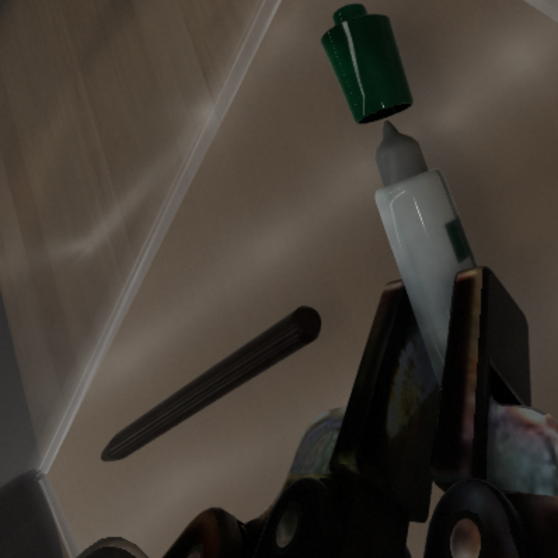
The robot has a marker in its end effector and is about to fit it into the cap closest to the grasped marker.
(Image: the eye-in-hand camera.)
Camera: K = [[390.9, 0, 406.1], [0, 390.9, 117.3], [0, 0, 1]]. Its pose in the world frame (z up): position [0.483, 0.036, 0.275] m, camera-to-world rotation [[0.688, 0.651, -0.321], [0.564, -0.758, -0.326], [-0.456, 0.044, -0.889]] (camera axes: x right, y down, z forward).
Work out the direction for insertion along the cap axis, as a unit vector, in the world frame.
[-0.88, 0.47, 0.01]

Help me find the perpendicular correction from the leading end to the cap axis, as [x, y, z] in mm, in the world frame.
[0.7, 1.3, 1.8]

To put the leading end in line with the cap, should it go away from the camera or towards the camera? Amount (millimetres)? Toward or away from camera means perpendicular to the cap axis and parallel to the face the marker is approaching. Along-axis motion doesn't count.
Can't tell exactly from this view: somewhere between 5.0 mm towards and 5.0 mm away. A closer look or another angle would help.

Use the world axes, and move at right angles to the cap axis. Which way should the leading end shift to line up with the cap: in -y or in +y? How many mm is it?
1.3 mm +y
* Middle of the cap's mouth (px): (385, 113)
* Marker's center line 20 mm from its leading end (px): (413, 198)
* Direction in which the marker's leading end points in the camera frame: [-0.34, -0.93, 0.14]
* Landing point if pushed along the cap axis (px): (384, 115)
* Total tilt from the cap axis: 1 degree
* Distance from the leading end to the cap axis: 2.4 mm
